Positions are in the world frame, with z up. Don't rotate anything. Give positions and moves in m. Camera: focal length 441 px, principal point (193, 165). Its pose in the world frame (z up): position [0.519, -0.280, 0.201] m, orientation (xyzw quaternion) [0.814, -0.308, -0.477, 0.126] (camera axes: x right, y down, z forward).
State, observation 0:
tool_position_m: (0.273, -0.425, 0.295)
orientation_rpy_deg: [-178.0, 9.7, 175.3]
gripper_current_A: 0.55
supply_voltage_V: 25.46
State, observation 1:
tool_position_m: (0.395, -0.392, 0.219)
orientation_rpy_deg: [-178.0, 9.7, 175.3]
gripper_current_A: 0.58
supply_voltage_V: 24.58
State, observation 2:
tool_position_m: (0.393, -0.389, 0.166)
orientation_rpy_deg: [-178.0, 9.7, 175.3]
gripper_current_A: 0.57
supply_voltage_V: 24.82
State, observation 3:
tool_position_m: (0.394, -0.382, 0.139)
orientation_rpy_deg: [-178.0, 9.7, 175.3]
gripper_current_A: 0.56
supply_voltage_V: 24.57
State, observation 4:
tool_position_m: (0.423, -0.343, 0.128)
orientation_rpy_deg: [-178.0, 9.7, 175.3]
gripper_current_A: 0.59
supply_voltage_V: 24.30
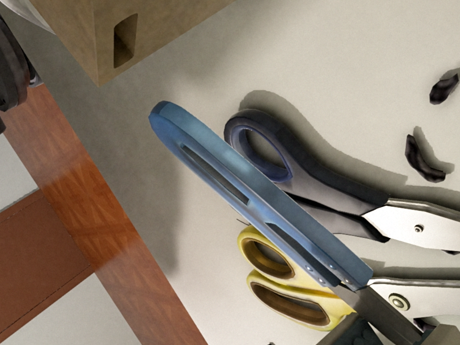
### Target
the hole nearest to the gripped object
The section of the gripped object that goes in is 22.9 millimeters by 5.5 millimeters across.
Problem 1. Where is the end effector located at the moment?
(0.423, -0.343, 0.128)
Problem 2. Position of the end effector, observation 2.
(0.393, -0.389, 0.166)
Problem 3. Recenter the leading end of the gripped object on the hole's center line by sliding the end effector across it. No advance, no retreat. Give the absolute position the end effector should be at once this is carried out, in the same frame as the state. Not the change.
(0.422, -0.343, 0.121)
